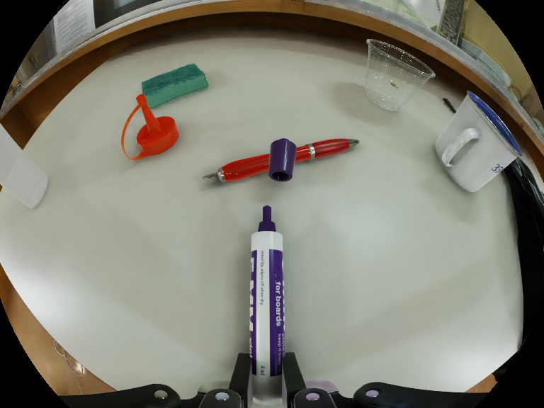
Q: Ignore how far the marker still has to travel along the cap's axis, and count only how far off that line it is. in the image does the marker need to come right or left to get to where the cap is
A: right
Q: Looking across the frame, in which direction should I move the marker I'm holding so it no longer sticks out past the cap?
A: To the right.
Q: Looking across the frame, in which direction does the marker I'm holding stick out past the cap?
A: To the left.
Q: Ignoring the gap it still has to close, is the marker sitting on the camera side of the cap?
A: Yes
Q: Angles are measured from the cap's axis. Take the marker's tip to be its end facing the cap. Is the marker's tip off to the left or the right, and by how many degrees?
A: The left, 6.7°
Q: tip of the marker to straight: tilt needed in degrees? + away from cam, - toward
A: -5.9°
